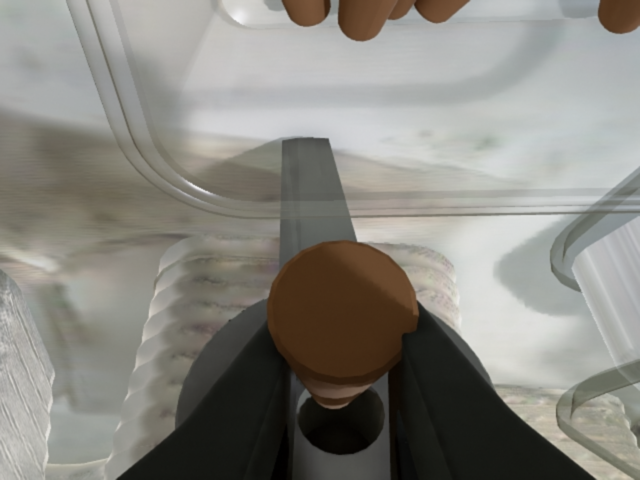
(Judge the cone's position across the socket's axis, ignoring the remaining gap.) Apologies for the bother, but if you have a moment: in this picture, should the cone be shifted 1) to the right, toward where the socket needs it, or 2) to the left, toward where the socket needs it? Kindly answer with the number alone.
1
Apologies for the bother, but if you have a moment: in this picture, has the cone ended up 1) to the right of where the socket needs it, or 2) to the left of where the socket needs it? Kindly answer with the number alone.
2
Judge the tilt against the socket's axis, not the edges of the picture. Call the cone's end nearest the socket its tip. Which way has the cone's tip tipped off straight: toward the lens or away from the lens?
Away from the lens, by 17°.
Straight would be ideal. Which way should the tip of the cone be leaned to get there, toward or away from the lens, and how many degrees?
Toward the lens, 17°
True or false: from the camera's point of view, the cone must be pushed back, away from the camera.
False
